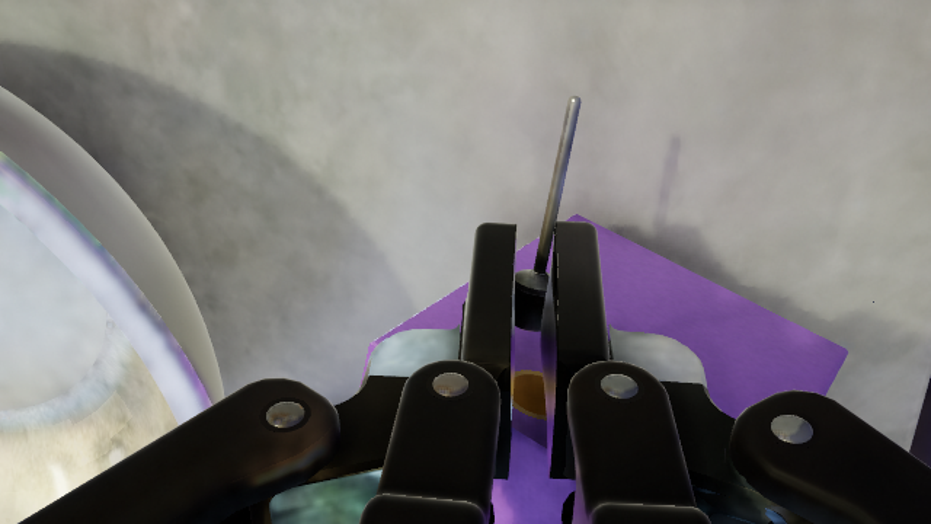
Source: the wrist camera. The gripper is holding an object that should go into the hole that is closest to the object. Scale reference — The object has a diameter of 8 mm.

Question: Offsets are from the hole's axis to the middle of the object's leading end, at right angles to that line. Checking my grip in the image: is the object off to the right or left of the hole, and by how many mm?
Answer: Left, 5.4 mm
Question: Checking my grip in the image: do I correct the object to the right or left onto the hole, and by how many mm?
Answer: Right, 5.4 mm
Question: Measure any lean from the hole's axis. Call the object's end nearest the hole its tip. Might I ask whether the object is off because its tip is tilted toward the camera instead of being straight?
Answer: Yes
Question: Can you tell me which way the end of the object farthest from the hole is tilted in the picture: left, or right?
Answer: Left
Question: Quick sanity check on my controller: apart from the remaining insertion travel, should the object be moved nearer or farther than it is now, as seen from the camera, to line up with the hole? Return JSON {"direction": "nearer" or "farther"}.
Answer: {"direction": "nearer"}
